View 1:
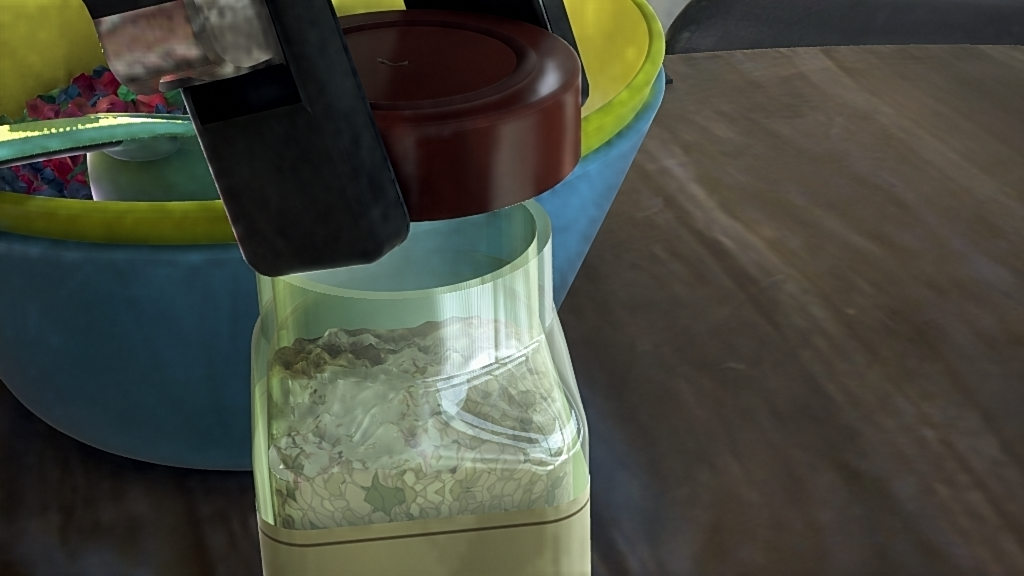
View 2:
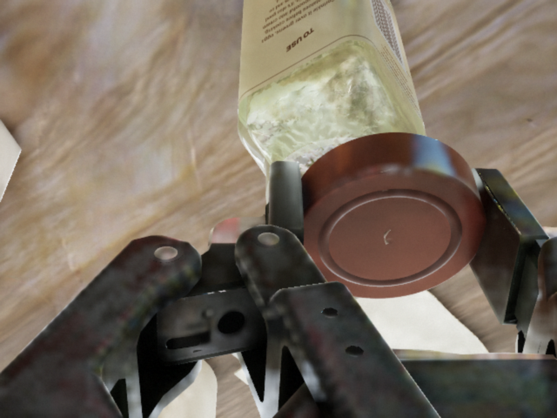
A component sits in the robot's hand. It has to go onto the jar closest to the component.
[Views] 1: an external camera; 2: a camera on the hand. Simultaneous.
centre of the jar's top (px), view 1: (402, 231)
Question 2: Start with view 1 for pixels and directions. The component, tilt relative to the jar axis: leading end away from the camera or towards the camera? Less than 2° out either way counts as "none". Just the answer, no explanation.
none
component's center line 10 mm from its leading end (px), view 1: (407, 80)
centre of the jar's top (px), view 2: (340, 195)
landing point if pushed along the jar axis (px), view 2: (379, 184)
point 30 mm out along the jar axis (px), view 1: (389, 7)
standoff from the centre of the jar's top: 6.7 mm
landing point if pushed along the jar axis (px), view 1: (413, 198)
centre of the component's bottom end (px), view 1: (410, 151)
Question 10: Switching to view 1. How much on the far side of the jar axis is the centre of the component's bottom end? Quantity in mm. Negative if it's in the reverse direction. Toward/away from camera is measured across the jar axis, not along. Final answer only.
10.2
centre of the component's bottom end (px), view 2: (383, 203)
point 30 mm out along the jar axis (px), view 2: (350, 288)
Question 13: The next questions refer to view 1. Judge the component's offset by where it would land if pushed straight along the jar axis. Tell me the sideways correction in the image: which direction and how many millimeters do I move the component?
Left, 1.7 mm
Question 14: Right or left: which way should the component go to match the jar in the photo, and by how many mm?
Left, 1.7 mm
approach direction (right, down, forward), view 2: [-0.01, -0.71, 0.71]
